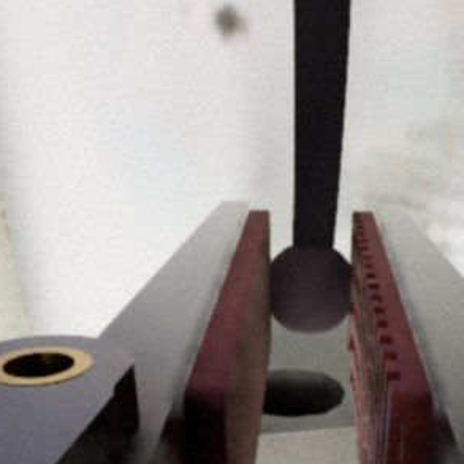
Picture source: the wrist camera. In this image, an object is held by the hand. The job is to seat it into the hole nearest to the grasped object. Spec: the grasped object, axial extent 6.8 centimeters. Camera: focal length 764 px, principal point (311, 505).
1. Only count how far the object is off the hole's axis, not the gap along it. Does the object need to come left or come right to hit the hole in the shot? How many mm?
Left, 3.3 mm
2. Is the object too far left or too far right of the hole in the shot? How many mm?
Right, 3.3 mm
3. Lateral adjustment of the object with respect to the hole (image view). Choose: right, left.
Left
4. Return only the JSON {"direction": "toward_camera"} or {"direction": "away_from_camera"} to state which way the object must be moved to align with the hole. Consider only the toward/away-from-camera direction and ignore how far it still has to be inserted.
{"direction": "away_from_camera"}
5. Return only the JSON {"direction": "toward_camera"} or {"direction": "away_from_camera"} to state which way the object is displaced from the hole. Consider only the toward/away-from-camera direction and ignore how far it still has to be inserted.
{"direction": "toward_camera"}
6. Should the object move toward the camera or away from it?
away
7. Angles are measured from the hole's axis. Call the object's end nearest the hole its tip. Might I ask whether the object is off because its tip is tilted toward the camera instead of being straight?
Yes
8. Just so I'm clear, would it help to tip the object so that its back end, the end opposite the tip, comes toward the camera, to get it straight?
Yes
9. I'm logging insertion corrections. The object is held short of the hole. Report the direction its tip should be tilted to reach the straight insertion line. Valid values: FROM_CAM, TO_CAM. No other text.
FROM_CAM
